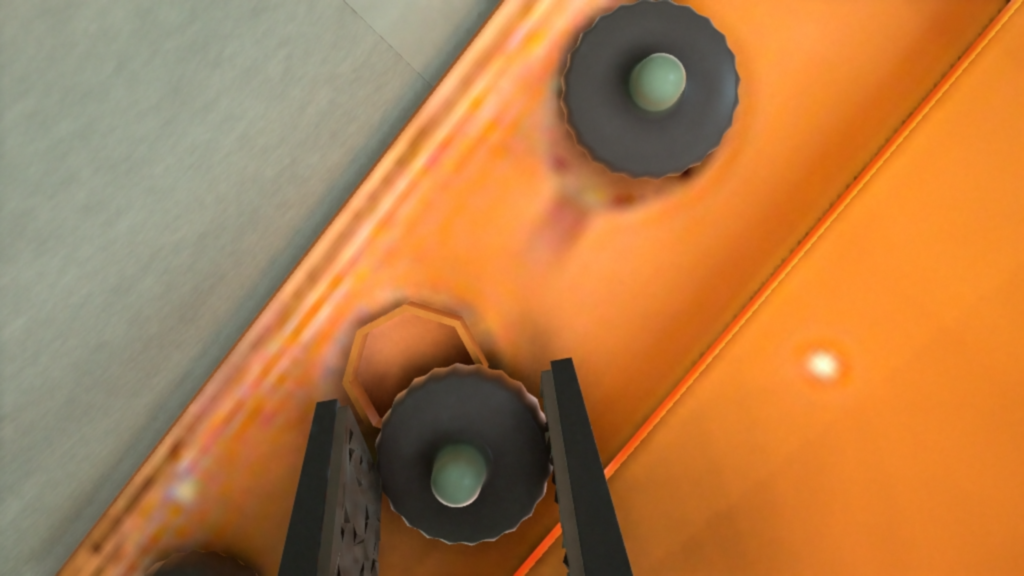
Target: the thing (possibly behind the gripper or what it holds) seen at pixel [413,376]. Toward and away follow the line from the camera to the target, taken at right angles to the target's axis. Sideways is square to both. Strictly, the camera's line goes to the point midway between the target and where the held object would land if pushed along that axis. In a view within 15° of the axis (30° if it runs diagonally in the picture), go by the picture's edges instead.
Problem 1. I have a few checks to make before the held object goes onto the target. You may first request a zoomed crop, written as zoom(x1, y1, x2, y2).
zoom(210, 146, 640, 576)
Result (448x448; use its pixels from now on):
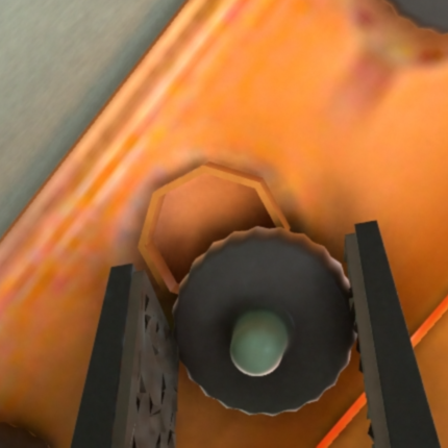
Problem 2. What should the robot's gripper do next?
Shift the held object 16.6 mm left and 7.2 mm to the near side. Then guide it straight on.
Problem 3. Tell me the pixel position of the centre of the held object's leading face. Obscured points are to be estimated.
(267, 313)
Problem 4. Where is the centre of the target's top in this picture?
(212, 240)
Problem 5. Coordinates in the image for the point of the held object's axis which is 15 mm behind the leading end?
(260, 337)
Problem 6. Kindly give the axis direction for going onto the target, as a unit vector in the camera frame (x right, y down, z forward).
[0.05, -0.10, 0.99]
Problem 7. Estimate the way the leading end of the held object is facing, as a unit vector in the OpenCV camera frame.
[0.03, -0.10, 0.99]
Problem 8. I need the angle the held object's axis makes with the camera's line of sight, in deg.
17.2°
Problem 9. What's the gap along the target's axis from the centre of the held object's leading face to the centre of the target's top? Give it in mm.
3.1 mm
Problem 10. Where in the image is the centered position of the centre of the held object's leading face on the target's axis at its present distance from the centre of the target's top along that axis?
(209, 243)
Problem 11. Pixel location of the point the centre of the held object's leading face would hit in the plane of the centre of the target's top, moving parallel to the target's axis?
(268, 309)
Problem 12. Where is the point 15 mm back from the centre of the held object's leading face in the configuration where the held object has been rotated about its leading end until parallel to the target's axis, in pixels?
(259, 338)
